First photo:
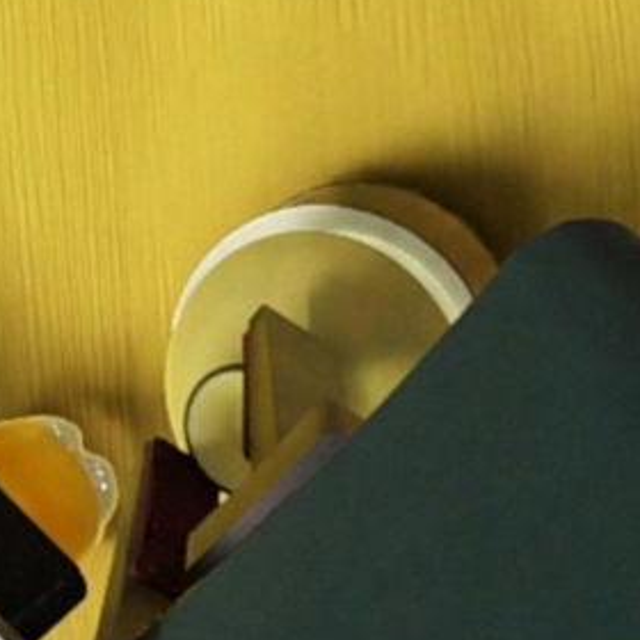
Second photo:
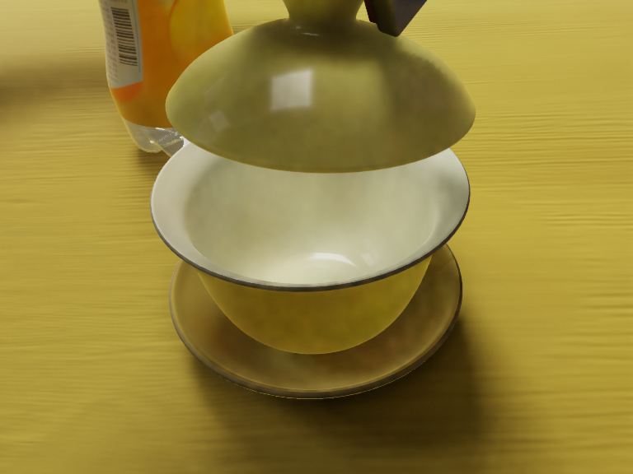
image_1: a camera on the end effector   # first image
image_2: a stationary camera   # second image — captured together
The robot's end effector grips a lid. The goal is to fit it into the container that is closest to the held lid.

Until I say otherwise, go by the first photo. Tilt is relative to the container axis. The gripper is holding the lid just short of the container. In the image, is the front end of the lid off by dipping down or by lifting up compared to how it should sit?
down
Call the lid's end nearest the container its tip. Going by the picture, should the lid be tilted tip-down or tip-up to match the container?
tip-up
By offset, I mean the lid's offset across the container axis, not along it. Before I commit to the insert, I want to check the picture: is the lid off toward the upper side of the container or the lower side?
It's off toward the upper side in the picture.
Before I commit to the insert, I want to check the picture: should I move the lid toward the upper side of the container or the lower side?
Move it toward the lower side in the picture.
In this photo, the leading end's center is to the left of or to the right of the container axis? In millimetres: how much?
6.0 mm right
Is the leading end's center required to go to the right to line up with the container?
no
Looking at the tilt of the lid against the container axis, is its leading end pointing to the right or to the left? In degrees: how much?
4° right
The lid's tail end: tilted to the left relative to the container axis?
yes
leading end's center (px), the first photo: (308, 397)
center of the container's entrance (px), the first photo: (322, 379)
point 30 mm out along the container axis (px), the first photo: (278, 416)
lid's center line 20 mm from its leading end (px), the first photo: (268, 420)
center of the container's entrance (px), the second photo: (309, 177)
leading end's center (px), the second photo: (320, 100)
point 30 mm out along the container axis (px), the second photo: (303, 79)
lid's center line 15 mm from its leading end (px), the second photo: (322, 38)
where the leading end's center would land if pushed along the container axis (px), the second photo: (324, 190)
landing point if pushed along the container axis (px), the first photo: (345, 364)
